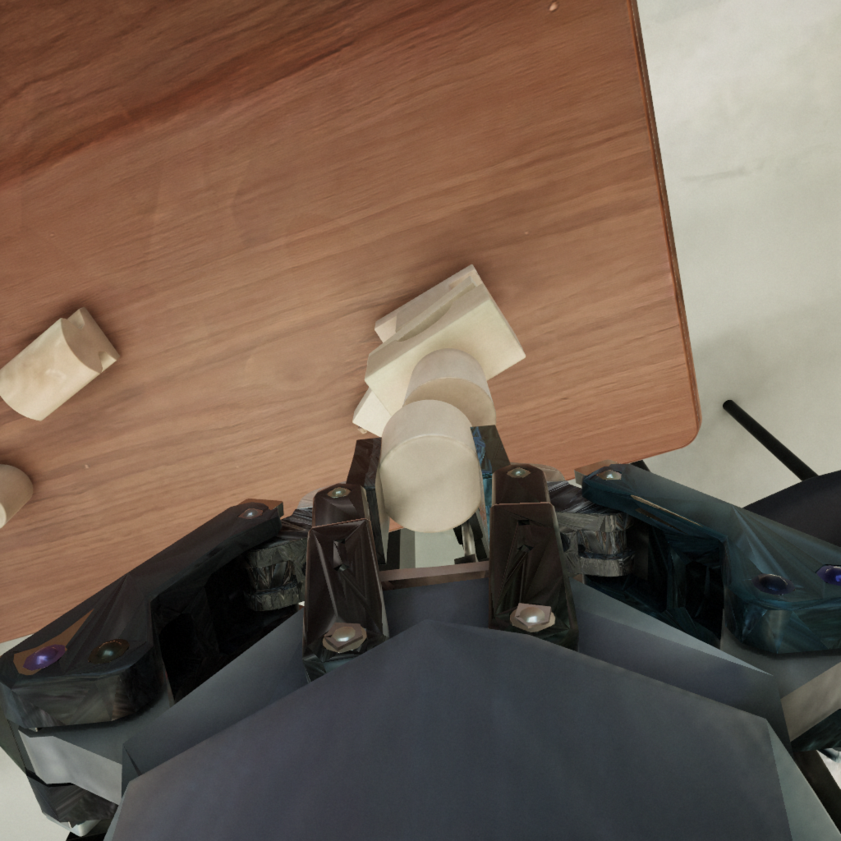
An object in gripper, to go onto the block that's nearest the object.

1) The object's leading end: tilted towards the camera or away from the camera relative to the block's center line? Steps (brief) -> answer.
If it were straight, the object would be seen about 28° from end-on
It's seen about 21° from end-on
Its tail end leans 28 - 21 = 7° towards the camera, so its leading end points away from the camera
=> away
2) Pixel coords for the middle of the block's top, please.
[448, 422]
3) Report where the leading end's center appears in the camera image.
[428, 443]
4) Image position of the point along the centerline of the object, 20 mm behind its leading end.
[430, 470]
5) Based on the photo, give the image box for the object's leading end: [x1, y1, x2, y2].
[381, 399, 475, 486]
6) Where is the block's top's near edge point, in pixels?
[444, 377]
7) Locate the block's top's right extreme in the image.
[497, 418]
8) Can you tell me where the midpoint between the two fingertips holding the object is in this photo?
[429, 463]
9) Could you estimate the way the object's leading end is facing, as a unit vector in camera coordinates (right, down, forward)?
[-0.02, -0.33, 0.94]
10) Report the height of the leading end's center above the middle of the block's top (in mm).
13.3
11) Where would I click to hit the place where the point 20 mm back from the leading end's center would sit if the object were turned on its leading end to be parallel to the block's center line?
[429, 477]
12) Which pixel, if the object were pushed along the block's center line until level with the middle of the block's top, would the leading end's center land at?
[427, 424]
